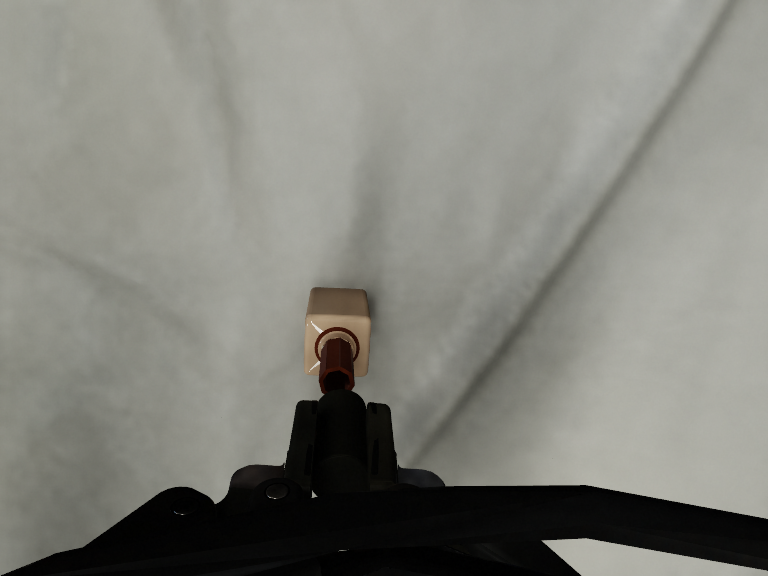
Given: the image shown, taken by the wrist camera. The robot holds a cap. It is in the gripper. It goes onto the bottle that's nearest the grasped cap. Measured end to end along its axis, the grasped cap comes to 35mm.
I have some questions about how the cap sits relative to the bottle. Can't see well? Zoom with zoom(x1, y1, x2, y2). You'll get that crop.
zoom(210, 320, 400, 510)
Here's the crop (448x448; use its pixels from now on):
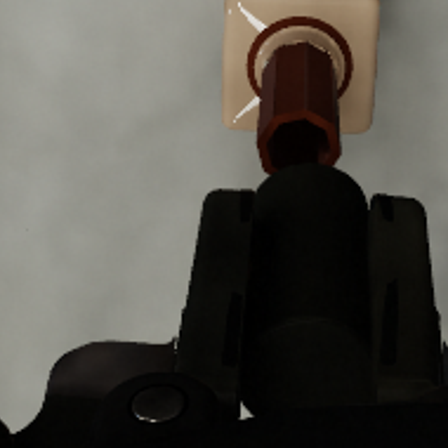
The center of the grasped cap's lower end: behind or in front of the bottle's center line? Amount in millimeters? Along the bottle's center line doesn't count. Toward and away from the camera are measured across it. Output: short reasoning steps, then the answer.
Leading end at [309, 213], bottle at [298, 148]
Gap along the axis ≈ 11.4 mm
Pushed straight on, it lands at [308, 176]
Its miss has a component of 28.2 px away from the viewer
Scale that way ≈ 6.11 px/mm
Offset = 28.2 / 6.11 = 4.6 mm
So: 4.6 mm behind
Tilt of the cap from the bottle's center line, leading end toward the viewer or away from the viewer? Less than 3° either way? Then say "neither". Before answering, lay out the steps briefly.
Leading end at [309, 213]
30 mm back along its center line: [307, 353]
If it were straight, that would be at [309, 336]
The difference has a component of 17.2 px away from the viewer
At about 7.33 px/mm, that's 17.2 / 7.33 = 2.3 mm
Its back end leans asin(2.3 / 30) = 4° that way, so its leading end points toward the viewer
So: Toward
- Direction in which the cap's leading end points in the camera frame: [-0.07, -0.35, 0.94]
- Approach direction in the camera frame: [-0.08, -0.27, 0.96]
